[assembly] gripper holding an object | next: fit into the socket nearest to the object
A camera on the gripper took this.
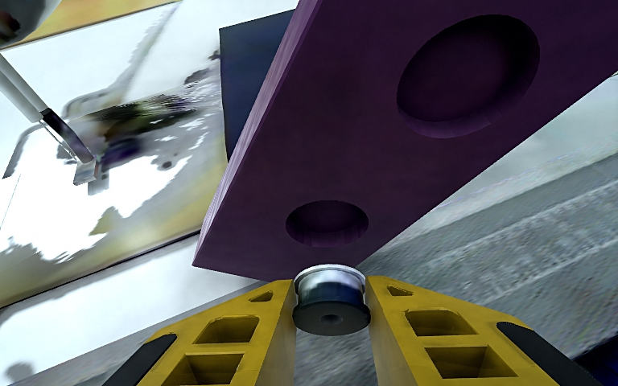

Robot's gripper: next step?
Swing the object's back end 6.2° to the far side, pivoting on its leading end. Shift the object 3 mm to the near side. Then guide it straight in.
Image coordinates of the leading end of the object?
(329, 284)
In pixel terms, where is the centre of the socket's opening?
(326, 226)
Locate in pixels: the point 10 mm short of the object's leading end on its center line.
(331, 317)
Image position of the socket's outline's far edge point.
(327, 247)
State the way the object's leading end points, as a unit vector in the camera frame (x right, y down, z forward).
[0.02, -0.69, 0.73]
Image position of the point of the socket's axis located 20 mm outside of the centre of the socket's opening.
(329, 283)
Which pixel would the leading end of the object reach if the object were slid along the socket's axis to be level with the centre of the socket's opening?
(327, 231)
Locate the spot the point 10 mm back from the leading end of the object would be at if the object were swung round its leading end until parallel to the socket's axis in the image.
(331, 318)
